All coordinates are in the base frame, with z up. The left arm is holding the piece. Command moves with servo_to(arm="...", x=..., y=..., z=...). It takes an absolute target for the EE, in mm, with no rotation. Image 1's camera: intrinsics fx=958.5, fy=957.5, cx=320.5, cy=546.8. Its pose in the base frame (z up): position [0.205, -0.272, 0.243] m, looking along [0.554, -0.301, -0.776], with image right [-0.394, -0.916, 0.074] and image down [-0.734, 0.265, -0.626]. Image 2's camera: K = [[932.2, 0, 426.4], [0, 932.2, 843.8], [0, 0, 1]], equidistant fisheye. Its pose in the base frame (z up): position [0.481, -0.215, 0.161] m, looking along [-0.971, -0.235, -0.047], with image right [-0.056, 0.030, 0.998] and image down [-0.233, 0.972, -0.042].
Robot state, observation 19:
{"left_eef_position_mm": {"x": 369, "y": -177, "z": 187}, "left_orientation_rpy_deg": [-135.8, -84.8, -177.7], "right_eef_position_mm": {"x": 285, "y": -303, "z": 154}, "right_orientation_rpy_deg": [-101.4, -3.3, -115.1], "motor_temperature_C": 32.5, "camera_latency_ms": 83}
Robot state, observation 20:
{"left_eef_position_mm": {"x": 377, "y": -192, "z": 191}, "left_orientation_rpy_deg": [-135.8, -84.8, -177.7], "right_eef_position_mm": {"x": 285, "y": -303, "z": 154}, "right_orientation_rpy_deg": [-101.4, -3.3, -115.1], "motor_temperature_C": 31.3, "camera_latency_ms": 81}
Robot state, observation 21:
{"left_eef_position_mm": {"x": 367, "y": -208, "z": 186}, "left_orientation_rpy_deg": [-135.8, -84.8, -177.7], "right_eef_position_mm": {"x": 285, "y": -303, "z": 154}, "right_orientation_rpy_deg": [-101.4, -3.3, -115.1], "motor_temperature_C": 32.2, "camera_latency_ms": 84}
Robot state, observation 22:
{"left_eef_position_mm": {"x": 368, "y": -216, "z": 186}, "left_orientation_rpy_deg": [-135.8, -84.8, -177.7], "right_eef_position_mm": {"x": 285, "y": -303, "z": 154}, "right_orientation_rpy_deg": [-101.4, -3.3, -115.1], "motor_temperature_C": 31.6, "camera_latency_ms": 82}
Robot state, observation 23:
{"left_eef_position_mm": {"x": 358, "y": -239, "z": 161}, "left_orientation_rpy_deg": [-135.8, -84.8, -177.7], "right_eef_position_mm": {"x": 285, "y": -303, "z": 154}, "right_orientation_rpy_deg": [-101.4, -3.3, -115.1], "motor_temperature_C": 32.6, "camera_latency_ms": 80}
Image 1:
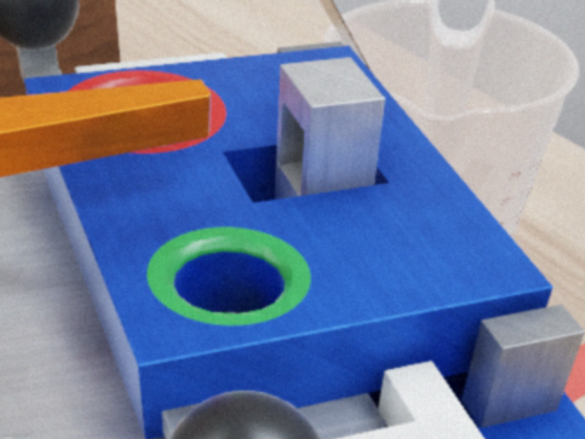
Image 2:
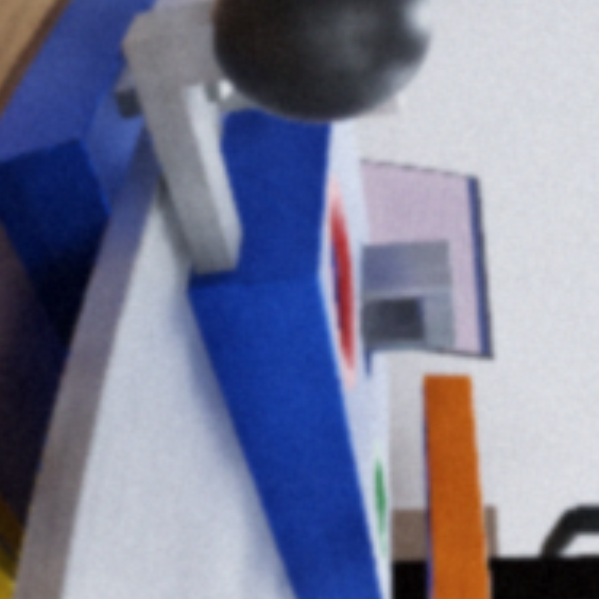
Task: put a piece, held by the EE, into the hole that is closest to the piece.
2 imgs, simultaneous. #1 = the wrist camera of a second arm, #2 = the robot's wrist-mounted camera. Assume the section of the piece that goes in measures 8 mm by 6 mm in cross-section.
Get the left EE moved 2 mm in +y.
servo_to(arm="left", x=358, y=-237, z=161)
